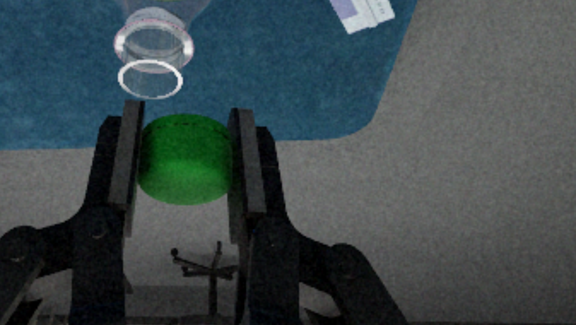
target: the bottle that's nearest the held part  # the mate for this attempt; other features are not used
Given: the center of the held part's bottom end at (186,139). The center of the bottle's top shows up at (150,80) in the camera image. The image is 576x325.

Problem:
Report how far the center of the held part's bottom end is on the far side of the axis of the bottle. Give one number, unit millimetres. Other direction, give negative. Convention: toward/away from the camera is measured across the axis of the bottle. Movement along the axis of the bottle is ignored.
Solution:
-3.2

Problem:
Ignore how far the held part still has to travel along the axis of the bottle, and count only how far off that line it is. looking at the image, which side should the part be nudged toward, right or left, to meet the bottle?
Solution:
left

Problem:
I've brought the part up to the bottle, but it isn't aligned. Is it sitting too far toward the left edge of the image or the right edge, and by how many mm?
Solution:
The right edge, 14.5 mm

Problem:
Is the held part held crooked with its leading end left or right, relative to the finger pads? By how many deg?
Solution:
0°
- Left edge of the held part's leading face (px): (141,136)
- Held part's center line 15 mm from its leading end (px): (184,181)
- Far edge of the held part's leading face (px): (182,161)
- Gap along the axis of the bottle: 25.8 mm
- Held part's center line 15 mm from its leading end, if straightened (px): (184,181)
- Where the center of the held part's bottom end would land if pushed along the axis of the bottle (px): (188,78)
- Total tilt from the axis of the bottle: 1°
